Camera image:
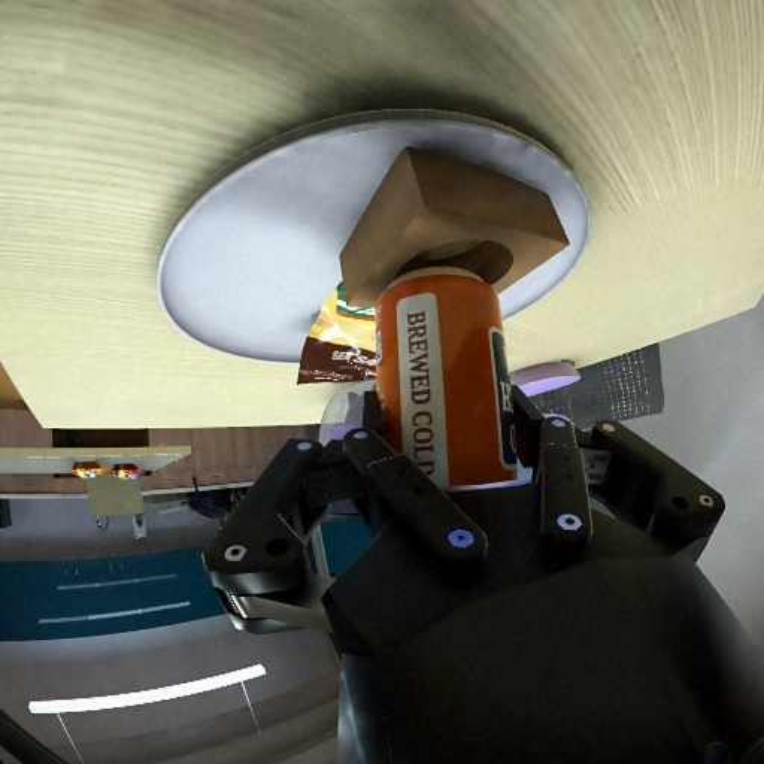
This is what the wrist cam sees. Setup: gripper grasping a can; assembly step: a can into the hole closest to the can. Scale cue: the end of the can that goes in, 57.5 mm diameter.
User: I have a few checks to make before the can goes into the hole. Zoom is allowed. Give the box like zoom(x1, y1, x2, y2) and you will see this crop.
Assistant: zoom(210, 170, 640, 600)
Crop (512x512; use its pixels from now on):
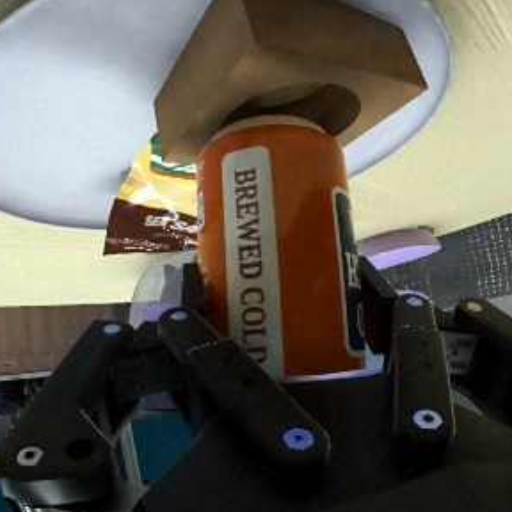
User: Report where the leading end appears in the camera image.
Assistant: [268, 144]
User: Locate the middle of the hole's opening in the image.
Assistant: [290, 123]
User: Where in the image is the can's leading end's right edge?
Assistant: [327, 136]
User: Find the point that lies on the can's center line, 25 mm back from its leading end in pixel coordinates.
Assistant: [273, 203]
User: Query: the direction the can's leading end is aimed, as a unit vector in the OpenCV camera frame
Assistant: [-0.03, -0.97, 0.24]
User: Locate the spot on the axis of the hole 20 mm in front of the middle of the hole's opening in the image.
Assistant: [302, 169]
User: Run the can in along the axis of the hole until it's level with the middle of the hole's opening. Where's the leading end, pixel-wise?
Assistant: [265, 130]
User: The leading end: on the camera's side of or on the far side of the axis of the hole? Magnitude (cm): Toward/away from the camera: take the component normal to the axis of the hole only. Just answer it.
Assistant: 0.02 cm to the far side
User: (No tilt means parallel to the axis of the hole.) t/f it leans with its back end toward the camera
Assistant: true
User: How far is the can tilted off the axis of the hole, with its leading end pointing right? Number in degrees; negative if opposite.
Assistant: 7
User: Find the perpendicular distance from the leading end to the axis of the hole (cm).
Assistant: 1.07
